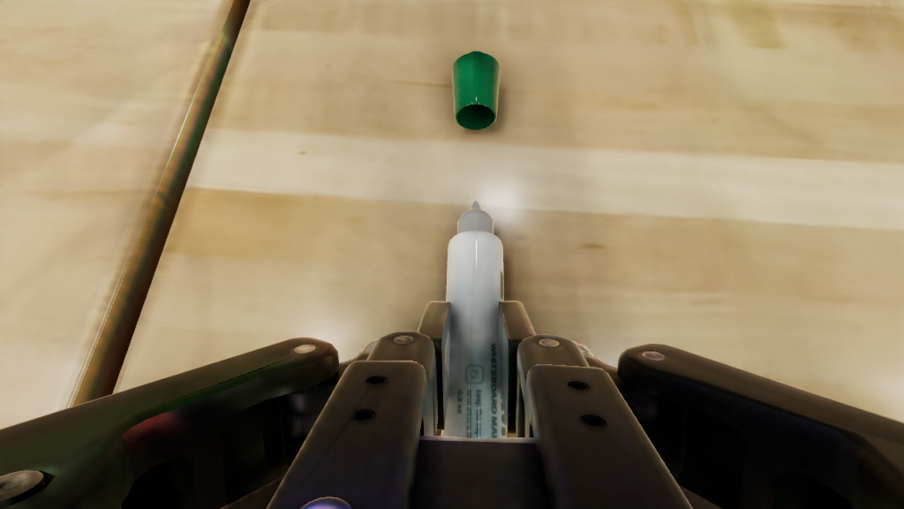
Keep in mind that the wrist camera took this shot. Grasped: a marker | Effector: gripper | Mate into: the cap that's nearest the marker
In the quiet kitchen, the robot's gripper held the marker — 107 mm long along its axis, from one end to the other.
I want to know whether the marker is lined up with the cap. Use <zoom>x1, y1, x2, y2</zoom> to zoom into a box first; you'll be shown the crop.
<zoom>310, 20, 580, 290</zoom>
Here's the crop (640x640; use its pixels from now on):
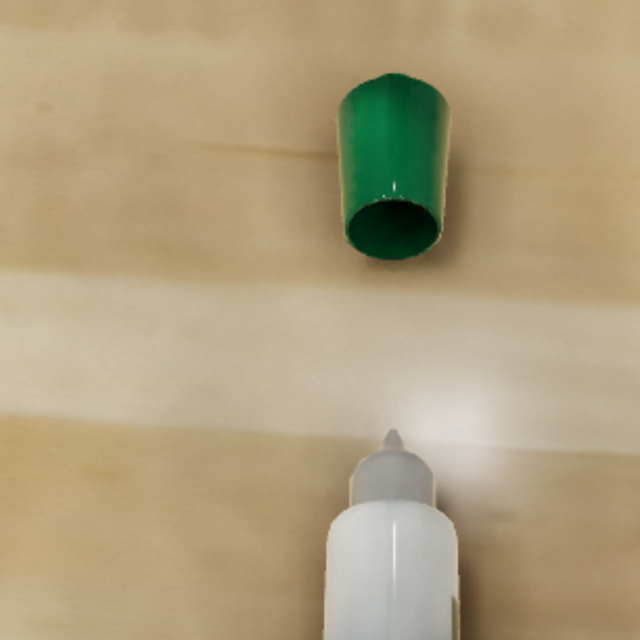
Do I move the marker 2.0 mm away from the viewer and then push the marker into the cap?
Not yet. That move goes the wrong way. Tilt the marker's rear end 3° away from the viewer, pivoting on its leading end. Shift the marker 2.0 mm toward the viewer. Then push it straight in.
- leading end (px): [393, 430]
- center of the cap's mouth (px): [392, 230]
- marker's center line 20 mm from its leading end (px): [391, 558]
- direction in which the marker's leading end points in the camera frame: [0.03, -0.91, 0.42]
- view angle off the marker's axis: 58°
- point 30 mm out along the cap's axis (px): [391, 403]
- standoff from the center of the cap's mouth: 33.3 mm
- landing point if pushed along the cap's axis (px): [394, 238]
